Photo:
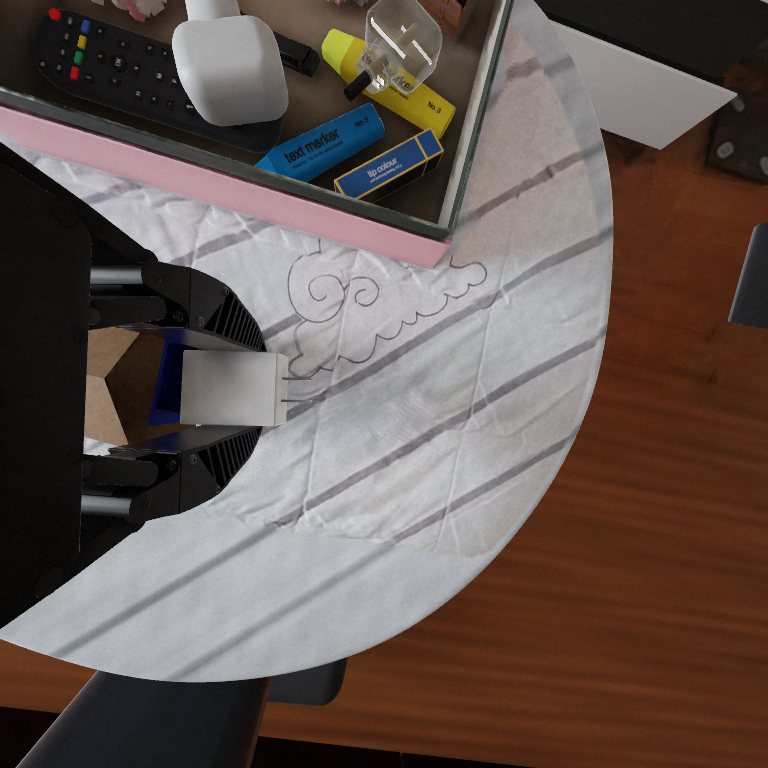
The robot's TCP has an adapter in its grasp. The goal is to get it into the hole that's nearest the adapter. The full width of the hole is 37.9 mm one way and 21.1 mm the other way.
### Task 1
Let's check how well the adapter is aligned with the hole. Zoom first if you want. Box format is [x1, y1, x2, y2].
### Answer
[90, 280, 320, 510]
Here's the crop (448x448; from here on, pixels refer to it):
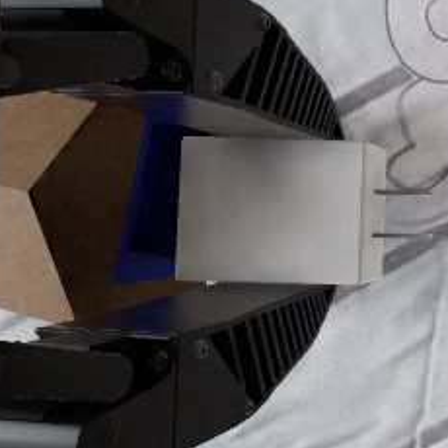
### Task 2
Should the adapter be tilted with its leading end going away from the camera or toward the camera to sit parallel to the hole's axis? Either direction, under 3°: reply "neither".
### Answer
Away
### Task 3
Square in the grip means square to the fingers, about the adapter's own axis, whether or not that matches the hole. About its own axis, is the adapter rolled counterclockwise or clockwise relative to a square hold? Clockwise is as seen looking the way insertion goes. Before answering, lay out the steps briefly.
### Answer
Across its leading end, its midline runs from (195,278) to (201,141)
Square in the fingers, that would run from (196,277) to (200,140)
So it's rolled about 2° clockwise
Answer: Clockwise
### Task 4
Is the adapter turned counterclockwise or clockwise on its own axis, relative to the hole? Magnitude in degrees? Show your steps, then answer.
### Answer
Across its leading end, its midline runs from (195,278) to (201,141)
Matched to the hole, that would run from (197,277) to (199,140)
So it's rolled about 3° clockwise
Answer: Clockwise, 3°
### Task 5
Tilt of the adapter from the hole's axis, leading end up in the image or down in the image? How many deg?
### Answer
Down, 12°
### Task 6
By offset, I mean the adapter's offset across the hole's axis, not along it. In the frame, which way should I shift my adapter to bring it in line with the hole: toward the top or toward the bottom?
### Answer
top
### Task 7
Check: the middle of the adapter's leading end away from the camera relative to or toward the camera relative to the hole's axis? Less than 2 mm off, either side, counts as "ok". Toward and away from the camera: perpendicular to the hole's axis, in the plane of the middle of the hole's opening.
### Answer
ok
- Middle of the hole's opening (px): (169,195)
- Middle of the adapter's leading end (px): (198,209)
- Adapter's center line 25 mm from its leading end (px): (292,211)
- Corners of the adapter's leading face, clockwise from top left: (179,135), (221,146), (215,275), (172,281)
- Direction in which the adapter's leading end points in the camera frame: [-1.00, -0.02, -0.02]
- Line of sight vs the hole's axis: 51°
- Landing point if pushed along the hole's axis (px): (169,202)
